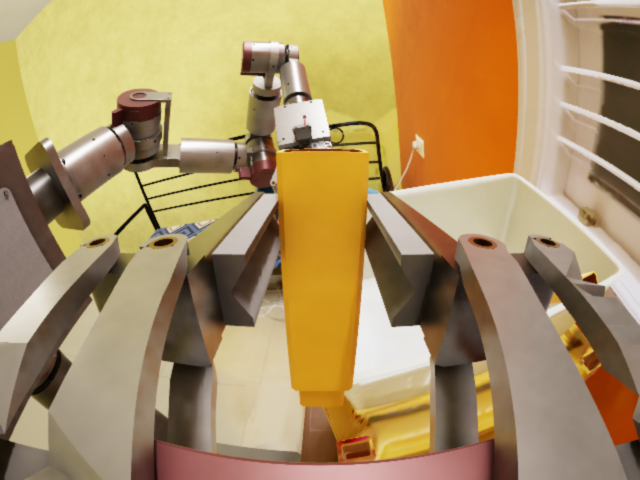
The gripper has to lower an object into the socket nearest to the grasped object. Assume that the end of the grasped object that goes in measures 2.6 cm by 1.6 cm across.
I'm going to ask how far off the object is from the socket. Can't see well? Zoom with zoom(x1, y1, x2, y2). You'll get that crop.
zoom(180, 190, 470, 480)
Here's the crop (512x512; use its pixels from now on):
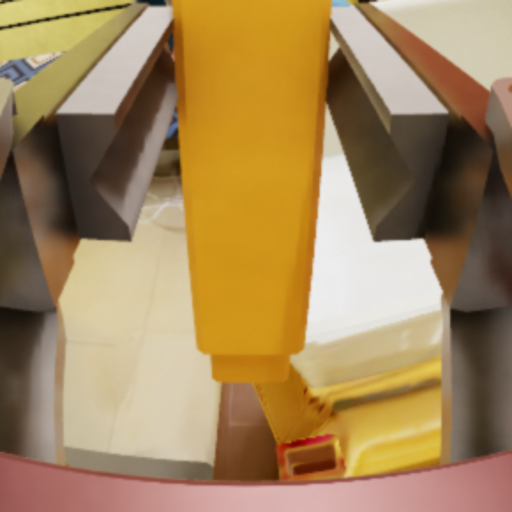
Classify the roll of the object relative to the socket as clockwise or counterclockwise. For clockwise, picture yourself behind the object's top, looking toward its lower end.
clockwise
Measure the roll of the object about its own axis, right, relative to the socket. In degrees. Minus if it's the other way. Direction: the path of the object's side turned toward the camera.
-4
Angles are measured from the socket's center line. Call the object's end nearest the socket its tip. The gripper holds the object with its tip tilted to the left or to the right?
The tip is tilted to the left.
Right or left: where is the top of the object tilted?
right
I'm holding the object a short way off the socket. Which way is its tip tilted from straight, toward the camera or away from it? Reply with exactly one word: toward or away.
toward
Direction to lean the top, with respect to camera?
Toward the camera.
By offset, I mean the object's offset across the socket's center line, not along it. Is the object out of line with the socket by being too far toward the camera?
No
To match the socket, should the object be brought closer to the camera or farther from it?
Closer
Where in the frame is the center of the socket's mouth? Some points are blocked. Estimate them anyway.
(310, 459)
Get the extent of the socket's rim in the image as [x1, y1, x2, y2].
[284, 440, 338, 476]
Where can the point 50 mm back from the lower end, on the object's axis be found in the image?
(250, 261)
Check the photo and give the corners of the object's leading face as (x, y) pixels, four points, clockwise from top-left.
(214, 347), (286, 347), (288, 382), (211, 382)
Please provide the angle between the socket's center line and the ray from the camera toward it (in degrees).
14 degrees
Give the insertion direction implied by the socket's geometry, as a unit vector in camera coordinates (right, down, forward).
[0.16, 0.83, 0.54]
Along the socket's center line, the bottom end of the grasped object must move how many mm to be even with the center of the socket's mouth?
Unclear from nearly end-on: about 119 to 150 mm. A look from the side would settle it.
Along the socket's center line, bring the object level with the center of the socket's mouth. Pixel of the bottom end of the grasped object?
(285, 452)
